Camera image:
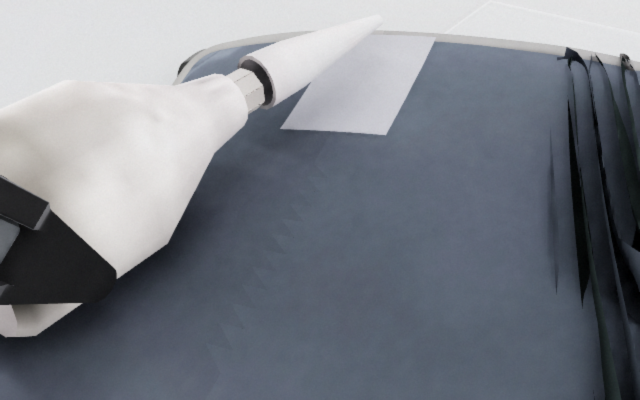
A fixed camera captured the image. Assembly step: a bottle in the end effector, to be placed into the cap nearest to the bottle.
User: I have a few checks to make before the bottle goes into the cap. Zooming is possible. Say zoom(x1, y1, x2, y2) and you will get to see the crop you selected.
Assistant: zoom(100, 0, 310, 210)
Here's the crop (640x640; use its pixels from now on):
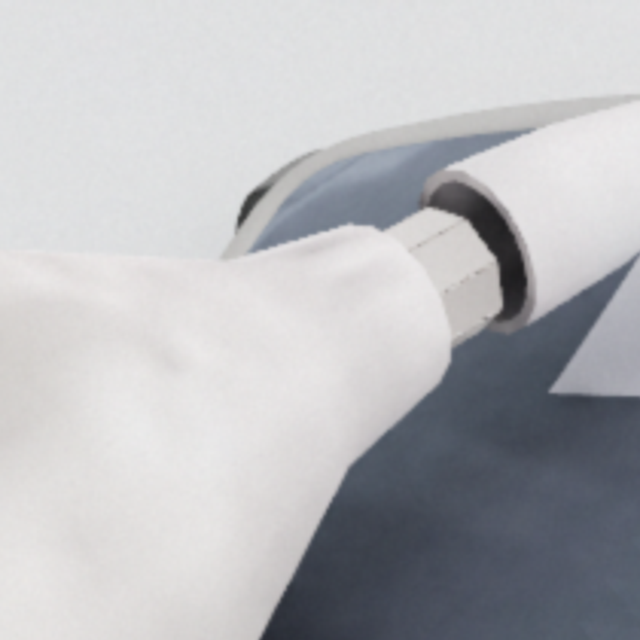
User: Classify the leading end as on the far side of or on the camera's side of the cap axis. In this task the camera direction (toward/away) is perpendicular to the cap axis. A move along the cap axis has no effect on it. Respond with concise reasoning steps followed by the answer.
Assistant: Leading end at (454, 269), cap at (476, 252)
Gap along the axis ≈ 1.5 mm
Pushed straight in, it lands at (466, 263)
Its miss has a component of 13.2 px away from the camera
Scale that way ≈ 6.0 px/mm
Offset = 13.2 / 6.0 = 2.2 mm
Answer: far side
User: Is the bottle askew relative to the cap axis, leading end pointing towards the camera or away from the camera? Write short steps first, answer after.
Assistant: Leading end at (454, 269)
30 mm back along its center line: (200, 415)
If it were straight, that would be at (178, 411)
The difference has a component of 15.8 px towards the camera
At about 5.04 px/mm, that's 15.8 / 5.04 = 3.1 mm
Its tail end leans asin(3.1 / 30) = 6° that way, so its leading end points away from the camera
Answer: away
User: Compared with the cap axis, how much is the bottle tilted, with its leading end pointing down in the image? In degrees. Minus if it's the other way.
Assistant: -2
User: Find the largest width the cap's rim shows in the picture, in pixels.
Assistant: 152 px
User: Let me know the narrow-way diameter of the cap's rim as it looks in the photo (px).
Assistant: 80 px
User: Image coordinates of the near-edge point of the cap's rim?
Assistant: (513, 233)
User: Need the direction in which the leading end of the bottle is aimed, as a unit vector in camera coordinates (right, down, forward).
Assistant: [0.62, -0.49, 0.61]
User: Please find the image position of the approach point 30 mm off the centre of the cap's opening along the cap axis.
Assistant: (200, 394)
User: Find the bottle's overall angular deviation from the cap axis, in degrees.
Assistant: 6°
